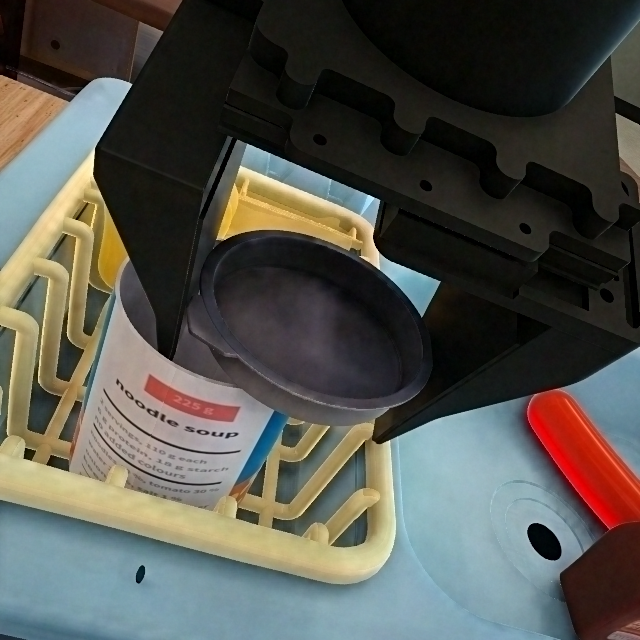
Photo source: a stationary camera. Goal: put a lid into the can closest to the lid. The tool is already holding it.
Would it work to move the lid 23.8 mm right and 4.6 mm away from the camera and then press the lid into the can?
No. That move goes the wrong way. Shift the lid 23.8 mm left and 4.6 mm away from the camera. Then guide it straight in.

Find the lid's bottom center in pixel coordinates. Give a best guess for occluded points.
[306, 339]

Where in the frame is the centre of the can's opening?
[228, 304]

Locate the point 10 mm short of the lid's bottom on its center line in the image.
[320, 313]

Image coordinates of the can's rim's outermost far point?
[258, 253]

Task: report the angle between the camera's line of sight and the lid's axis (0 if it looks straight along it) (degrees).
51

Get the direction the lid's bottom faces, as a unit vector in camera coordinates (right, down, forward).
[-0.39, 0.70, 0.60]

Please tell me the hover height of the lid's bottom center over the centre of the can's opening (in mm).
4.7

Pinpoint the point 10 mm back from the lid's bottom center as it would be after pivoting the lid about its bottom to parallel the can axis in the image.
[320, 313]

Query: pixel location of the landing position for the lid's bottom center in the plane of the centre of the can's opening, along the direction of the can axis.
[299, 350]
